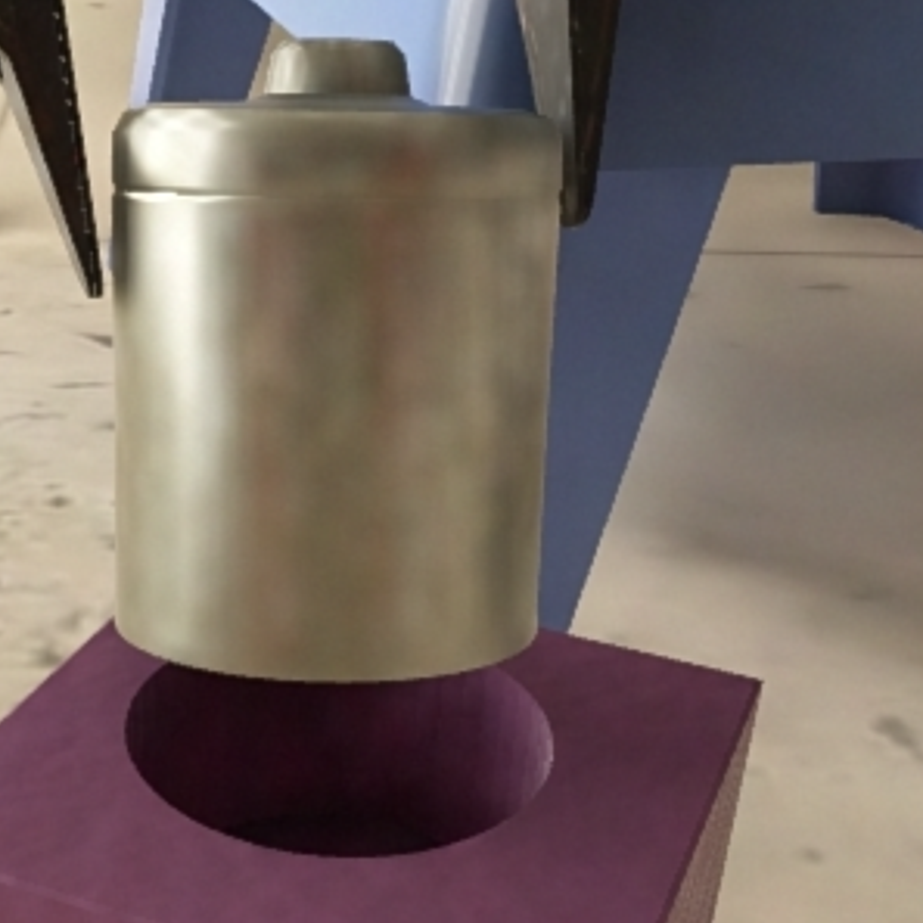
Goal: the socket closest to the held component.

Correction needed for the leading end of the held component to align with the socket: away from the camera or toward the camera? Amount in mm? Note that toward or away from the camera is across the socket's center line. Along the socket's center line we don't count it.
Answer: toward, 0.2 mm
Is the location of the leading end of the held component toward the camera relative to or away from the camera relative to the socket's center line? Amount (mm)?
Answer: away, 0.2 mm
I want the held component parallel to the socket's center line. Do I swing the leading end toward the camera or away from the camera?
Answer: away
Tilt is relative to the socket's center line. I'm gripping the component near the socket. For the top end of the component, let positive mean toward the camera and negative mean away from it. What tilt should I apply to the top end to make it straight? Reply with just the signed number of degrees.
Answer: 15
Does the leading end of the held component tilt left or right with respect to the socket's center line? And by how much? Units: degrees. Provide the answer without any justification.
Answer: right, 2°
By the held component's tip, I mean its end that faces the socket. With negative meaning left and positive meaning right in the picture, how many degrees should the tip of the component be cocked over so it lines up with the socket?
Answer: -2°
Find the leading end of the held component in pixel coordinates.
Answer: [325, 621]
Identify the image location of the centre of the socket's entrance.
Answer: [338, 727]
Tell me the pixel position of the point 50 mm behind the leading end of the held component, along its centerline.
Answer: [334, 255]
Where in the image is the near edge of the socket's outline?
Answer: [332, 857]
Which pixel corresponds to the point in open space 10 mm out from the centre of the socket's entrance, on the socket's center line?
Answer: [342, 669]
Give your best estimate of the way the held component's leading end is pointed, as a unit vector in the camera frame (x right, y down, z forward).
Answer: [-0.02, 0.95, 0.31]
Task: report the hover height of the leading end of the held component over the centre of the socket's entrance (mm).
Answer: 17.5 mm
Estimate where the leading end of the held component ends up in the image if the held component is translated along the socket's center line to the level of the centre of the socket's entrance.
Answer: [319, 726]
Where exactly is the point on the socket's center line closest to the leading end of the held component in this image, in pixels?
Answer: [344, 623]
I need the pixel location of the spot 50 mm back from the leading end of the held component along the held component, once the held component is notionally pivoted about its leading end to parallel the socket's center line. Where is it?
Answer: [343, 275]
